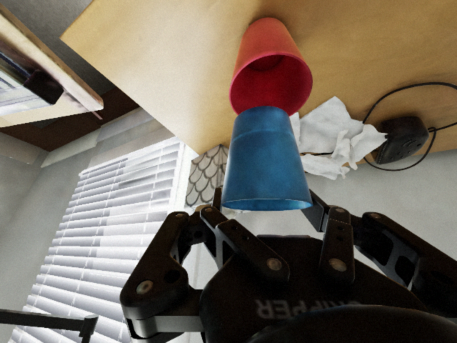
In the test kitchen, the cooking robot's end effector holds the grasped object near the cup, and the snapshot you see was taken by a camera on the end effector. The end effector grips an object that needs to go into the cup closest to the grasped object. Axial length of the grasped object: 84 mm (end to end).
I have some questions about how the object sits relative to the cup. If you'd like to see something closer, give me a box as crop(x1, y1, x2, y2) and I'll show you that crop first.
crop(140, 10, 370, 240)
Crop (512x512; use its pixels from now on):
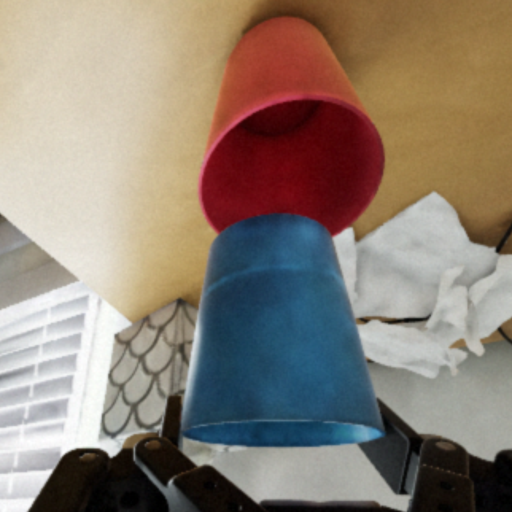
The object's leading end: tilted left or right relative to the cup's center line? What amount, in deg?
1° right
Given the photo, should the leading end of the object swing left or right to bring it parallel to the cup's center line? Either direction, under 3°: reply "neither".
neither
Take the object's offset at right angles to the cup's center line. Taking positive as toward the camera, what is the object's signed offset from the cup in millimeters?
-20 mm
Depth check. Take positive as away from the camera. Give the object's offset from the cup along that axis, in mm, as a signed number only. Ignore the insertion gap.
+20
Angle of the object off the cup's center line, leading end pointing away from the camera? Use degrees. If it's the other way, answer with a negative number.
-8
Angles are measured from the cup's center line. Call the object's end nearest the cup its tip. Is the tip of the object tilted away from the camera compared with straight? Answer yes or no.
no
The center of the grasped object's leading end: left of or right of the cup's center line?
Left
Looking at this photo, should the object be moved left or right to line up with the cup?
It should be moved right.
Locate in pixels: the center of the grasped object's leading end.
(269, 254)
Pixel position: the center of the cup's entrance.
(286, 191)
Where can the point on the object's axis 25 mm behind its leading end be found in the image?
(271, 302)
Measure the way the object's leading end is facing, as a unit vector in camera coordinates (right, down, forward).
[0.03, -0.95, 0.33]
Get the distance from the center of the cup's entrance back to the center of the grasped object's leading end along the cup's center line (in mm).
16
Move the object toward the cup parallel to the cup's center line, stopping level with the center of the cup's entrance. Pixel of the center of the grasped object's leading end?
(267, 229)
